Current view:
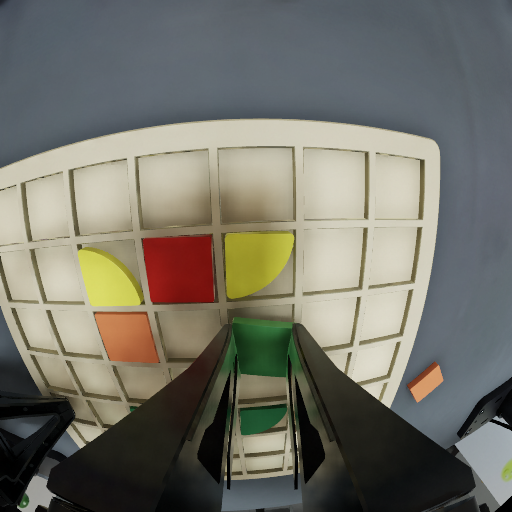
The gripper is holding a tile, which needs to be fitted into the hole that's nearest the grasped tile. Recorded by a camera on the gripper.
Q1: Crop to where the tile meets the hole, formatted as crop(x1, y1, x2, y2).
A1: crop(190, 270, 330, 410)
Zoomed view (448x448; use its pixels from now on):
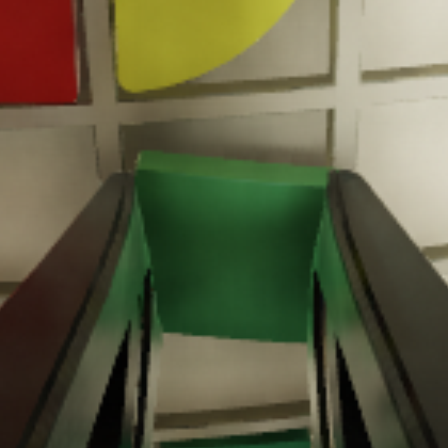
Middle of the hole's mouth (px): [230, 207]
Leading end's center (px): [231, 242]
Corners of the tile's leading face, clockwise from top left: [139, 147], [346, 167], [311, 322], [127, 305]
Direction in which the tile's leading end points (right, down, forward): [0.02, -0.26, 0.96]
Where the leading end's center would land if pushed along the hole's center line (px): [228, 227]
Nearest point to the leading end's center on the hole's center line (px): [233, 221]
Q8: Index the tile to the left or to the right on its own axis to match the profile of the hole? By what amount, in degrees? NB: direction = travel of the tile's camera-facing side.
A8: Left, 8 degrees
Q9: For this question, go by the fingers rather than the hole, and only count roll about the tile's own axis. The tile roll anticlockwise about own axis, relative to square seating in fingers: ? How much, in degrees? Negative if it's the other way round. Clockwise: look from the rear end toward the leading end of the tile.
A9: -7
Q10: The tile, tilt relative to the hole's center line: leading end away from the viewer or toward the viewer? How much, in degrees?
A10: Away, 2 degrees
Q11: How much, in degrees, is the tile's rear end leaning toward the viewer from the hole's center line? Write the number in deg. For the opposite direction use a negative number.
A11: 2
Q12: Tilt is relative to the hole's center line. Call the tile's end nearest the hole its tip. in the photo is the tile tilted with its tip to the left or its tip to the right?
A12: right
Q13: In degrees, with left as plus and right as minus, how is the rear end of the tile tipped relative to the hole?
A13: +6°
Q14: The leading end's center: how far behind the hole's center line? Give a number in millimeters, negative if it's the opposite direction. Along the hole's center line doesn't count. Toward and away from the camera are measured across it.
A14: 3
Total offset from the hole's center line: 3 mm
